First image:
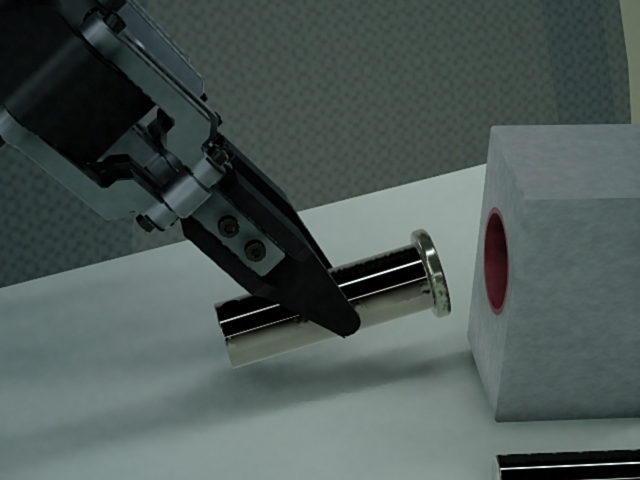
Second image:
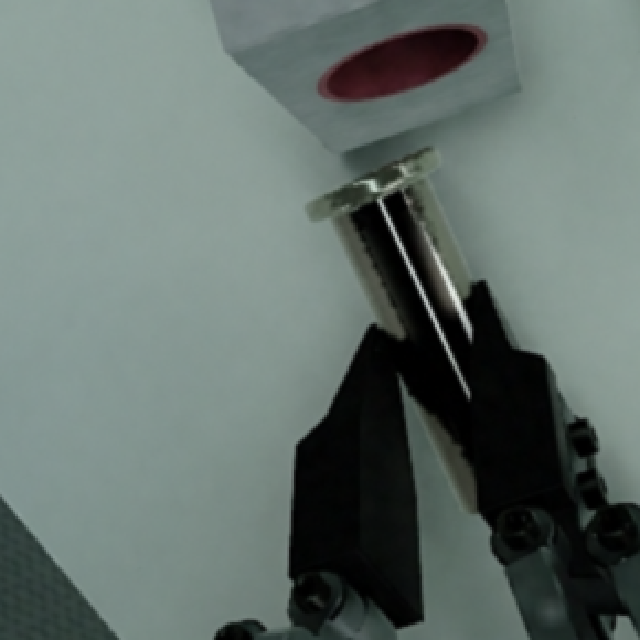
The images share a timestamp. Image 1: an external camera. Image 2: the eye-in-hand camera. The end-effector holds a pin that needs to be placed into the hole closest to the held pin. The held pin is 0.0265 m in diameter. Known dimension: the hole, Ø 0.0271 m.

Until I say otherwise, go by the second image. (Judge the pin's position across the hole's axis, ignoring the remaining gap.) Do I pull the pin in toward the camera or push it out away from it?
Pull it in toward the camera, 12 mm.

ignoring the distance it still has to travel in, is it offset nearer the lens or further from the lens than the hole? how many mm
further from the lens, 12 mm

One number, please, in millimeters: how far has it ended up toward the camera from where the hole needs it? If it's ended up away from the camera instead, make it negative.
-12 mm

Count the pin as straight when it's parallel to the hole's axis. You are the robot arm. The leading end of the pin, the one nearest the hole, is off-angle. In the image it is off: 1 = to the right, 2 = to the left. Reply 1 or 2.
2

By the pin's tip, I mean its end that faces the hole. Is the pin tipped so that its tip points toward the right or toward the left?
Its tip points toward the left.

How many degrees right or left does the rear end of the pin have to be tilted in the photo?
7° left.

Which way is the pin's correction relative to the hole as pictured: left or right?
Right

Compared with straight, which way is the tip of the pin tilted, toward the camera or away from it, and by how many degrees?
Toward the camera, 14°

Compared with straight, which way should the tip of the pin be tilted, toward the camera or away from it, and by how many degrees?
Away from the camera, 14°

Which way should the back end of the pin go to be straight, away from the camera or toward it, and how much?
Toward the camera, 14 degrees.
